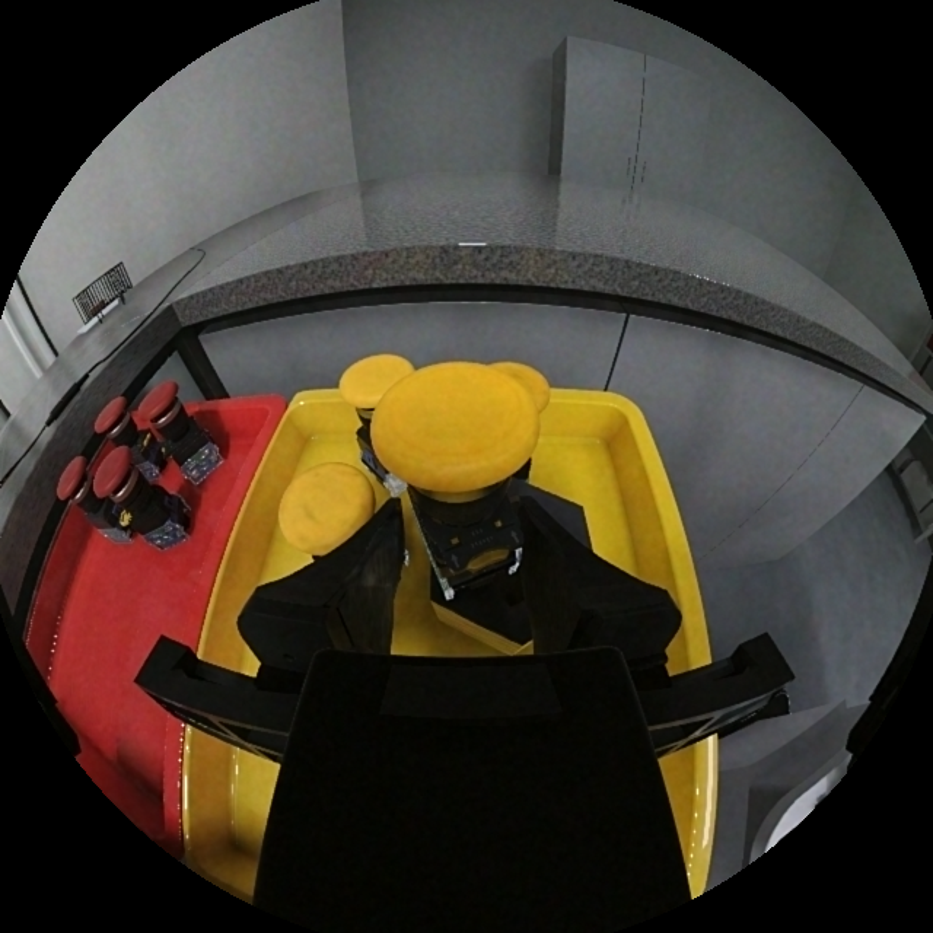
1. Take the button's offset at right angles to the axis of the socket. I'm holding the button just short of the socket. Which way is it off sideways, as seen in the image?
Left.

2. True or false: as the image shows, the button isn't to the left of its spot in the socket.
False

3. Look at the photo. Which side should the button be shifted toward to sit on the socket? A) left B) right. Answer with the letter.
B

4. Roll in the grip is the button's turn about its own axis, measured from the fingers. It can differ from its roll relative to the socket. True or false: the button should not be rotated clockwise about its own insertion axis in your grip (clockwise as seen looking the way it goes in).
False

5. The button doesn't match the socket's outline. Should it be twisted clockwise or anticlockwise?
anticlockwise

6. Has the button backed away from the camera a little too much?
No
